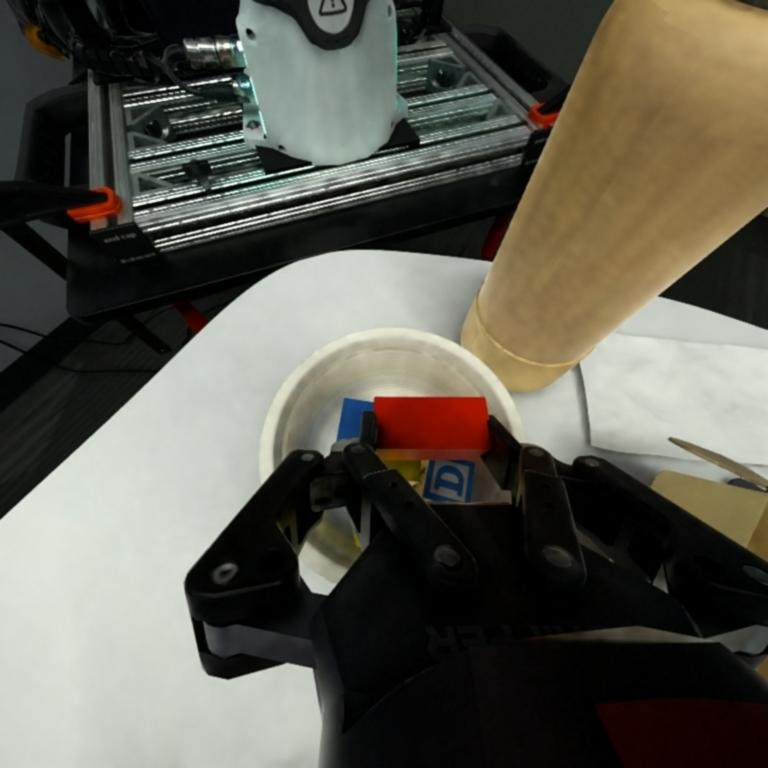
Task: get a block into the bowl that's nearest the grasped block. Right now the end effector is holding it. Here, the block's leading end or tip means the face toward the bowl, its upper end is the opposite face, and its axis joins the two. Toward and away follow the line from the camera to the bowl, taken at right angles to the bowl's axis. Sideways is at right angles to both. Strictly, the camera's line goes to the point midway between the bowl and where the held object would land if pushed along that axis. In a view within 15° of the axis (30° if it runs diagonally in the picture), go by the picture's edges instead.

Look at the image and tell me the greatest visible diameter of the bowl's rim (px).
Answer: 244 px

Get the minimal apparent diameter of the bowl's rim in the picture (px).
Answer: 238 px

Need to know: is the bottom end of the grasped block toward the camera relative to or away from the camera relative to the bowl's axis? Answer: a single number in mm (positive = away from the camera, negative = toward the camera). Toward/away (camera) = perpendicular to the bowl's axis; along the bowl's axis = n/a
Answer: 7

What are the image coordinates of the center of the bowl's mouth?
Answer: (394, 438)

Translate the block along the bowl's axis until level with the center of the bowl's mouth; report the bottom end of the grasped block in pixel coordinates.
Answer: (423, 436)

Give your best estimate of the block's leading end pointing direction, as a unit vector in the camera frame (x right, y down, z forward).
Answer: [-0.04, 0.44, 0.90]

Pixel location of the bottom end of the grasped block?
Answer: (424, 436)

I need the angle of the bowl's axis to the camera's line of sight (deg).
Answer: 15°

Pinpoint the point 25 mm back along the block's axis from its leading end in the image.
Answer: (431, 422)

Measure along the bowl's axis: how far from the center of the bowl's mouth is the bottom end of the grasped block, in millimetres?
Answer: Can't tell exactly from nearly end-on: probably 0 to 15 mm. A side view would help.

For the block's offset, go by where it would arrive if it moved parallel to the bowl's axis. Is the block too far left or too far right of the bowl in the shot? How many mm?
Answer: Right, 15 mm

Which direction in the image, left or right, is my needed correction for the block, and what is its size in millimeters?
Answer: Left, 15 mm

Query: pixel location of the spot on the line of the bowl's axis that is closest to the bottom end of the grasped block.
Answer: (395, 438)

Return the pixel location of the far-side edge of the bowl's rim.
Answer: (433, 344)
